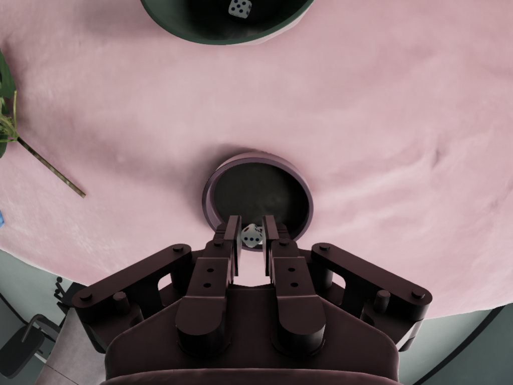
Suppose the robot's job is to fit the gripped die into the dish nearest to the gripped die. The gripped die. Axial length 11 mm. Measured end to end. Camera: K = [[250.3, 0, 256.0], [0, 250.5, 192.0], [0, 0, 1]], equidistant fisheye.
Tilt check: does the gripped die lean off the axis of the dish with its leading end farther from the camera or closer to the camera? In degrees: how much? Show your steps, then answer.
If it were straight, the gripped die would be seen about 40° from end-on
It's seen about 25° from end-on
Its tail end leans 40 - 25 = 15° closer to the camera, so its leading end points farther from the camera
Answer: 15° farther

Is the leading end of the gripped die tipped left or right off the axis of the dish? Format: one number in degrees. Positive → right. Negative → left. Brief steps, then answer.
Leading end at (252, 232)
10 mm back along its center line: (251, 238)
If it were straight, that would be at (249, 242)
The difference has a component of 1.1 px right
At about 1.61 px/mm, that's 1.1 / 1.61 = 0.7 mm
Its tail end leans asin(0.7 / 10) = 4° that way, so its leading end points left
Answer: -4

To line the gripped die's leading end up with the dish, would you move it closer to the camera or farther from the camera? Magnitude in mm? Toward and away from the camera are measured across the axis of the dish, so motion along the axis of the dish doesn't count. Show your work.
Leading end at (252, 232), dish at (256, 210)
Gap along the axis ≈ 23.8 mm
Pushed straight in, it lands at (256, 211)
Its miss has a component of 0.9 px farther from the camera
Scale that way ≈ 1.12 px/mm
Offset = 0.9 / 1.12 = 0.8 mm
Answer: 0.8 mm closer

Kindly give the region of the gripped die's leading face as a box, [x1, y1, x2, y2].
[240, 221, 263, 242]

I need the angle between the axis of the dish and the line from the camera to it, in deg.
35

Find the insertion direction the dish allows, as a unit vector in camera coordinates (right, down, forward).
[0.12, -0.50, 0.86]

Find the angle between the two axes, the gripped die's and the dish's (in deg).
16
